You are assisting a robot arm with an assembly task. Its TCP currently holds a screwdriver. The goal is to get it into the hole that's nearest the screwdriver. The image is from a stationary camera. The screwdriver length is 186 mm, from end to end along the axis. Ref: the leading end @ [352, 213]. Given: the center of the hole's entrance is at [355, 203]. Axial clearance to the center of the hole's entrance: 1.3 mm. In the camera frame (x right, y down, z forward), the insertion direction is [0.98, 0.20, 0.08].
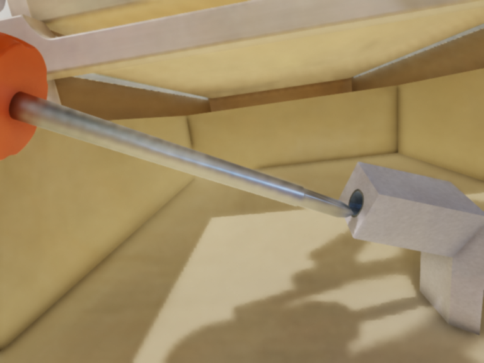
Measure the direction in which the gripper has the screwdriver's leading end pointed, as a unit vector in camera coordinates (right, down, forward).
[0.91, 0.29, 0.29]
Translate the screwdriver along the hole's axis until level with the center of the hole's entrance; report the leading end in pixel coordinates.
[356, 214]
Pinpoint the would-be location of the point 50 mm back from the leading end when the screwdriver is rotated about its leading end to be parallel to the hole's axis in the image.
[208, 184]
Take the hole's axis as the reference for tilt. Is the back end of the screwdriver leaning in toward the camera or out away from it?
toward
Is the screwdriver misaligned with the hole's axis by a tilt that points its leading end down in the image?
yes
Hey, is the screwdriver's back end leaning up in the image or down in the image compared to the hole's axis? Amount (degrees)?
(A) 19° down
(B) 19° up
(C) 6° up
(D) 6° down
C
